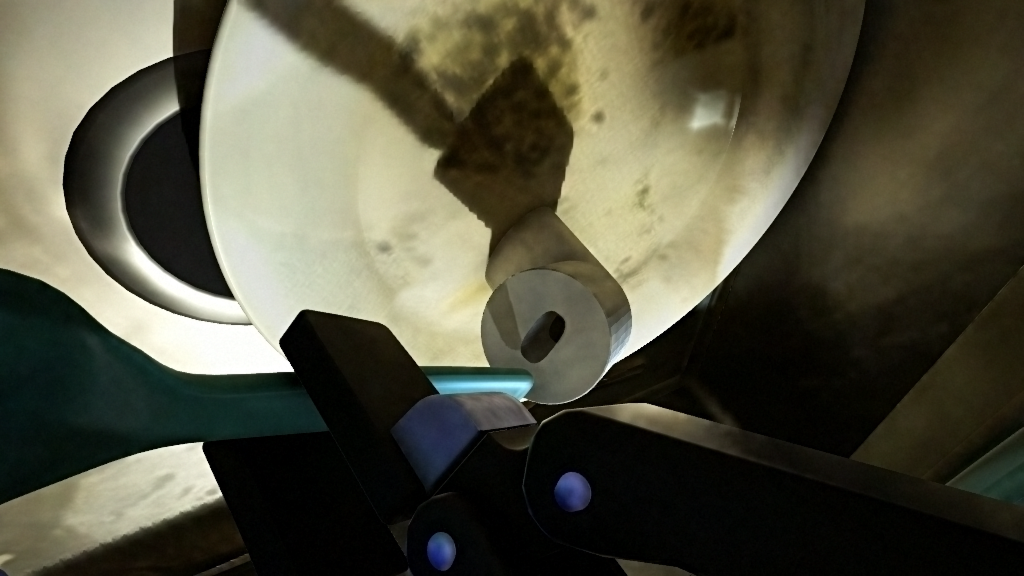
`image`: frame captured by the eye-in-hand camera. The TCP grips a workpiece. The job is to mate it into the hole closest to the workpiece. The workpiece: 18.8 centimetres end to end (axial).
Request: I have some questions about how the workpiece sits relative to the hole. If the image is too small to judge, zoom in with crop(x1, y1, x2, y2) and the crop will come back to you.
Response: crop(420, 270, 680, 530)
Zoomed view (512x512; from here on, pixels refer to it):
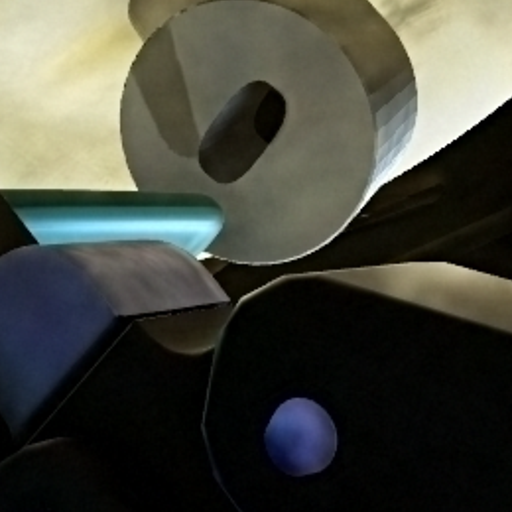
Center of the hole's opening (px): x=240, y=132
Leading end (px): x=207, y=231
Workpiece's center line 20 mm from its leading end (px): x=152, y=234
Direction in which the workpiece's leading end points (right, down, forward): [0.44, 0.14, 0.89]
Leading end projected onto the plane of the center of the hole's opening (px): x=212, y=227
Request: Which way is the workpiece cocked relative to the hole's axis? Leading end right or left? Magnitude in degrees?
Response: 4° right
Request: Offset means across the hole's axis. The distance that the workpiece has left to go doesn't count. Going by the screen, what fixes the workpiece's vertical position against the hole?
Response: Bring it higher
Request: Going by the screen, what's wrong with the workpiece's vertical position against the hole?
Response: It's low
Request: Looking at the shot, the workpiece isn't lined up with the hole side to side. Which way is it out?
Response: Left
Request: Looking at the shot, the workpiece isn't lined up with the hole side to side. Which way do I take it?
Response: Right
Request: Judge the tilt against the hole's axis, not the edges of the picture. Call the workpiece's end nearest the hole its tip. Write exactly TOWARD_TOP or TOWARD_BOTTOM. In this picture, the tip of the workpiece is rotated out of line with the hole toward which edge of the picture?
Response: TOWARD_BOTTOM
